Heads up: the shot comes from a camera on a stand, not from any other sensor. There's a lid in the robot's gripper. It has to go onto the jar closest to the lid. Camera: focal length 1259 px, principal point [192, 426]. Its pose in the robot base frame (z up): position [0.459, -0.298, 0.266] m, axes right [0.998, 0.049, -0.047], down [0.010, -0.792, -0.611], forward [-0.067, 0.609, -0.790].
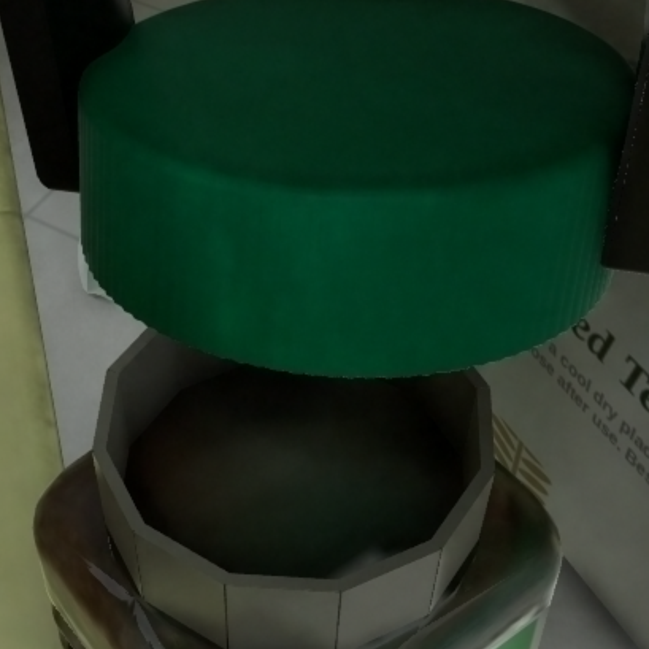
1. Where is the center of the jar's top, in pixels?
[292, 419]
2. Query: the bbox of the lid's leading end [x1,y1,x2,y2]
[81, 124, 612, 379]
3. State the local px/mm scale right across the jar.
6.8
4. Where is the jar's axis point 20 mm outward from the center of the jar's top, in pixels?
[294, 328]
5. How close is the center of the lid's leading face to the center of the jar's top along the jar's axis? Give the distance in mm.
35.0 mm
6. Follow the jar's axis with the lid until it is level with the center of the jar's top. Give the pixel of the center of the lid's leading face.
[331, 402]
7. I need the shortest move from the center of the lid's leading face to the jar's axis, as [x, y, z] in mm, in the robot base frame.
[-5.9, -3.2, 0.0]
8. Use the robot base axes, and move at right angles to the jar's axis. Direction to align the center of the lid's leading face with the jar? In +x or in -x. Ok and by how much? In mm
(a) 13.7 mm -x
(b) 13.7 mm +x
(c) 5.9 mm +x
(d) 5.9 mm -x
d
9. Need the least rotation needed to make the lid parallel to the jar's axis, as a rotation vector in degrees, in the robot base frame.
[15, -1, 0]
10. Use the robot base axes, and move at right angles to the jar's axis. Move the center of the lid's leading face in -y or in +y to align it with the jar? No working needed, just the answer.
-y
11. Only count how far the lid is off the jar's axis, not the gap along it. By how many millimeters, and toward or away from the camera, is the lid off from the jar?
3.5 mm away from the camera.
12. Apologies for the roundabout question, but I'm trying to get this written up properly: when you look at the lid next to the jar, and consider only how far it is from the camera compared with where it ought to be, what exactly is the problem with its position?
It's too far from the camera
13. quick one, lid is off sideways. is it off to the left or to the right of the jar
to the right
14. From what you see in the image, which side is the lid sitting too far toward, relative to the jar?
The right
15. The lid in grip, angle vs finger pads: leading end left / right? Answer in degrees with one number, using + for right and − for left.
0
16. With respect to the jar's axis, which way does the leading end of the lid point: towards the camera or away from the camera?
Towards
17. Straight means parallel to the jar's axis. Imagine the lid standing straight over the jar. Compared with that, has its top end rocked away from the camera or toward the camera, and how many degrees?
Away from the camera, 15 degrees.
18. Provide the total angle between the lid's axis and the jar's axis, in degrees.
15°
